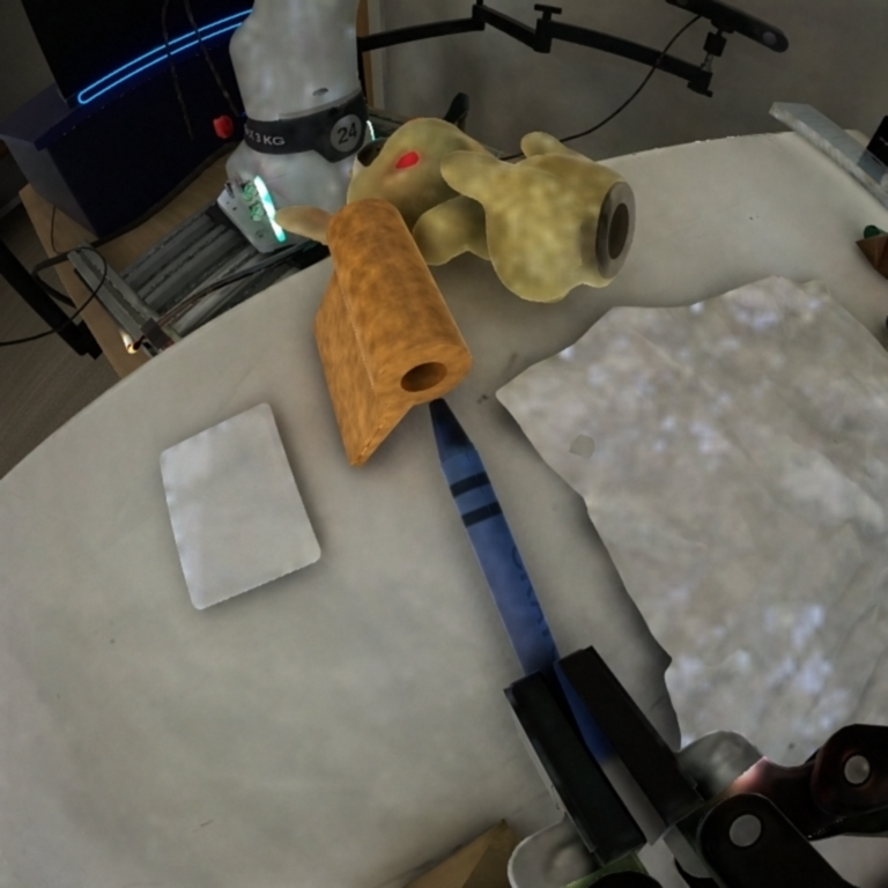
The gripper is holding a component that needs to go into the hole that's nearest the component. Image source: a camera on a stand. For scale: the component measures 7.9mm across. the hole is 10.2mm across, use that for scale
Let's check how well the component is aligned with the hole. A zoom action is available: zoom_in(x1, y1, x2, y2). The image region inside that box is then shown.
zoom_in(320, 290, 560, 530)
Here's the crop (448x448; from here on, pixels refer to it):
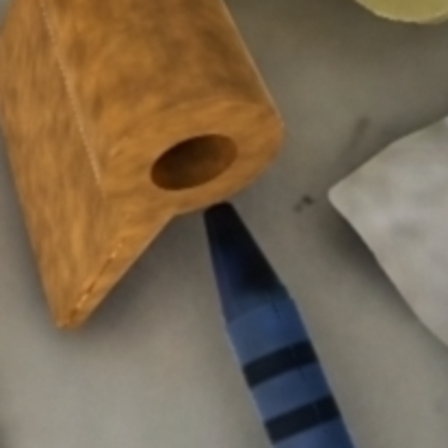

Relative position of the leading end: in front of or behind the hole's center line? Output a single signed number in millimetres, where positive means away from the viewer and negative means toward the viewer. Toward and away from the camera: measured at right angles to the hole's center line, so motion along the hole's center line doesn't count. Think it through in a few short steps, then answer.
Leading end at (216, 207), hole at (194, 163)
Gap along the axis ≈ 6.3 mm
Pushed straight in, it lands at (197, 160)
Its miss has a component of 1.3 px toward the viewer
Scale that way ≈ 4.65 px/mm
Offset = 1.3 / 4.65 = 0.3 mm
So: -0.3

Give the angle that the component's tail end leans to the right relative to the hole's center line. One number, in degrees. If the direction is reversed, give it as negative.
0

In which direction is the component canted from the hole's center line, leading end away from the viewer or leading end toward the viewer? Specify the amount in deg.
Toward, 10°

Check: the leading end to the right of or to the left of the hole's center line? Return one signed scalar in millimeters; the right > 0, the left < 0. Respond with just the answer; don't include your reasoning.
0.4

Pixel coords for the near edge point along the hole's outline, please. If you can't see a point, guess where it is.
(184, 140)

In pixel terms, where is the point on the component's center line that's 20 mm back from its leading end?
(286, 380)

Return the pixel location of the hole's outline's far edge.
(202, 184)

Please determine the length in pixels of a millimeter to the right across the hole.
9.0

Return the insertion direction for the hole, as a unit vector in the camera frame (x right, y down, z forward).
[-0.34, -0.86, 0.38]

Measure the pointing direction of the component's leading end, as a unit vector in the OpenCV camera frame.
[-0.37, -0.91, 0.20]

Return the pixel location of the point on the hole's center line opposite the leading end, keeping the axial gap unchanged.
(212, 209)
